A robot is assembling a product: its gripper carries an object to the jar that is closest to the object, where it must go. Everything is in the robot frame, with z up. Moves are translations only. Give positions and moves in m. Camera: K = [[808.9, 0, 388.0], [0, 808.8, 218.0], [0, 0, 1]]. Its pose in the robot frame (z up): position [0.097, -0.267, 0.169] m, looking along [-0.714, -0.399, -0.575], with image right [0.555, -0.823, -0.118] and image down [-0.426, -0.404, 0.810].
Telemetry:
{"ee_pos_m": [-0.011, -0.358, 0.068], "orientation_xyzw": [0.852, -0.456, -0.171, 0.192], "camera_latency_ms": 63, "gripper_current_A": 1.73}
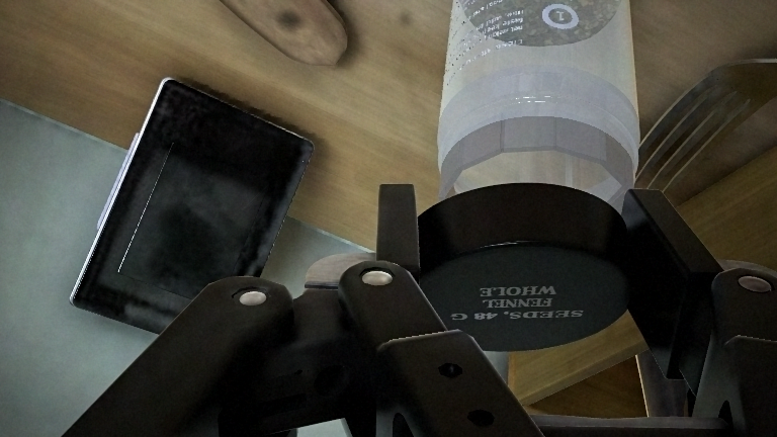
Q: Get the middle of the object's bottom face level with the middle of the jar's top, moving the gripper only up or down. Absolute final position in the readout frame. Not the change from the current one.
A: [-0.011, -0.358, 0.059]
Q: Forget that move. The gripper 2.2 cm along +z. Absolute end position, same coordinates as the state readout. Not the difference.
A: [-0.011, -0.358, 0.090]
